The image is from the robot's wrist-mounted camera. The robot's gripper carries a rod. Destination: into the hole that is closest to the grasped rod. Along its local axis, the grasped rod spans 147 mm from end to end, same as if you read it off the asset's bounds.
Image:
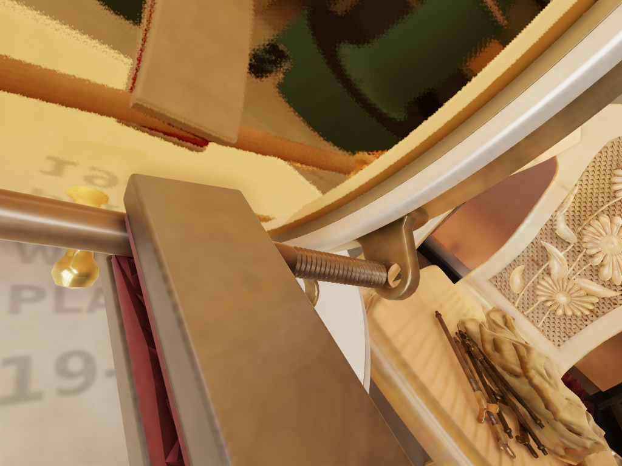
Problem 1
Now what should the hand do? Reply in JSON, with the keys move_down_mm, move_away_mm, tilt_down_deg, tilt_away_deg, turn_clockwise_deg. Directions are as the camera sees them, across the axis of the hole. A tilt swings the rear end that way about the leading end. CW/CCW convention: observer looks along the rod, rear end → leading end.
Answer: {"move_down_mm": -0.6, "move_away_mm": -0.3, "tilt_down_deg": 1, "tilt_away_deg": -7, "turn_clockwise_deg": 0}
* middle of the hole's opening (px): (388, 274)
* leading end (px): (379, 275)
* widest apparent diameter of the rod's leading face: 26 px
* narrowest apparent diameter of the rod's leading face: 19 px
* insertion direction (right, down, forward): [0.74, 0.17, 0.65]
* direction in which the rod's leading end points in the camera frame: [0.81, 0.18, 0.55]
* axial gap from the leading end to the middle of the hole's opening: 3 mm
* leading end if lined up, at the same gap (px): (380, 273)
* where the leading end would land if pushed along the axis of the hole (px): (387, 277)
